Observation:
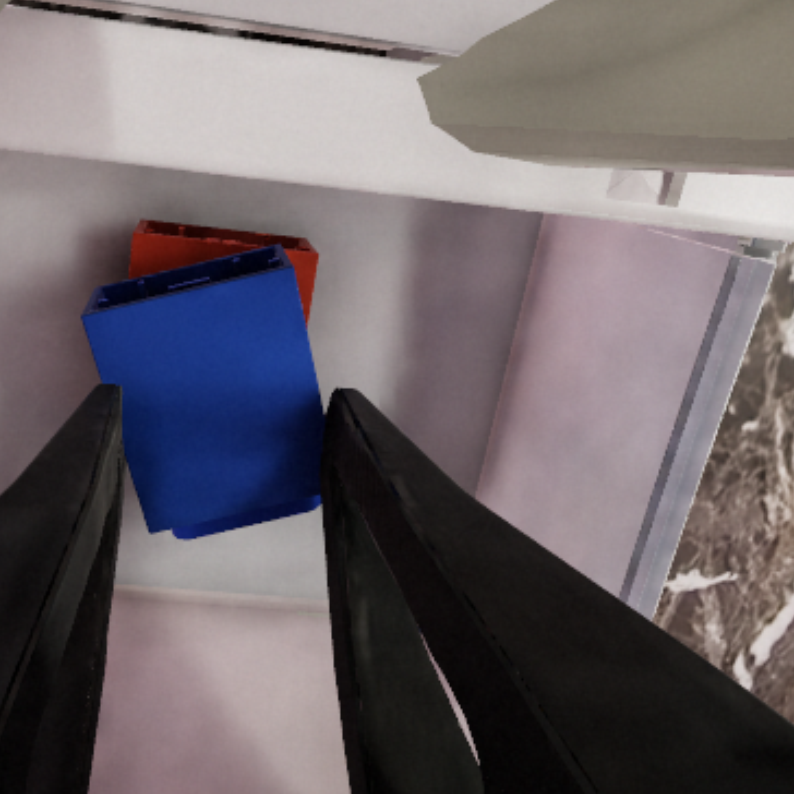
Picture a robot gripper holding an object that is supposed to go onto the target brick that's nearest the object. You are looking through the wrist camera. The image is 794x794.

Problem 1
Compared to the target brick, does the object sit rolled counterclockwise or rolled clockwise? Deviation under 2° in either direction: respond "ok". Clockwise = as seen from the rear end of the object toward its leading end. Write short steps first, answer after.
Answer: Across its leading end, its midline runs from (125, 389) to (303, 348)
Matched to the target brick, that would run from (122, 360) to (303, 377)
So it's rolled about 20° counterclockwise
Final answer: Counterclockwise
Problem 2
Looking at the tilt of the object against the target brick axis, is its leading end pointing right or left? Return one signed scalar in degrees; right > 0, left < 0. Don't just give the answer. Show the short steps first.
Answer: Leading end at (214, 368)
10 mm back along its center line: (216, 392)
If it were straight, that would be at (215, 390)
The difference has a component of 0.8 px right
At about 6.22 px/mm, that's 0.8 / 6.22 = 0.1 mm
Its rear end leans asin(0.1 / 10) = 1° that way, so its leading end points left
Final answer: -1
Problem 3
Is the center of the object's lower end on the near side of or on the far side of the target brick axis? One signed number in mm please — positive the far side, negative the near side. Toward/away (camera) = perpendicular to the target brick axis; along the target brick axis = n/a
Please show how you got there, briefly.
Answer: Leading end at (214, 368), target brick at (214, 350)
Gap along the axis ≈ 1.7 mm
Pushed straight on, it lands at (214, 365)
Its miss has a component of 15.1 px to the far side
Scale that way ≈ 5.35 px/mm
Offset = 15.1 / 5.35 = 2.8 mm
Final answer: 2.8
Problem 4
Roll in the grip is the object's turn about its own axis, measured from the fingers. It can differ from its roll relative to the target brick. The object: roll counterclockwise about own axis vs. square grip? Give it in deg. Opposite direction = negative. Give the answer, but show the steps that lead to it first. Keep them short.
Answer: Across its leading end, its midline runs from (125, 389) to (303, 348)
Square in the fingers, that would run from (122, 367) to (304, 370)
So it's rolled about 15° counterclockwise
Final answer: 15
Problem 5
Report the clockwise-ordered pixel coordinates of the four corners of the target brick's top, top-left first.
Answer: (131, 230), (321, 252), (288, 458), (113, 442)
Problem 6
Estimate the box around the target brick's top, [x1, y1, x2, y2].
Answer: [113, 230, 321, 458]
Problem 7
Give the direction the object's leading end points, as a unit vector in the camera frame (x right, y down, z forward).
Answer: [-0.06, -0.30, 0.95]
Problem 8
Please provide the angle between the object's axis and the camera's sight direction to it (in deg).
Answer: 22°
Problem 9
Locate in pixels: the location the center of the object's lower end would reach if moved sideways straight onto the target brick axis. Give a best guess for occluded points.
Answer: (214, 353)
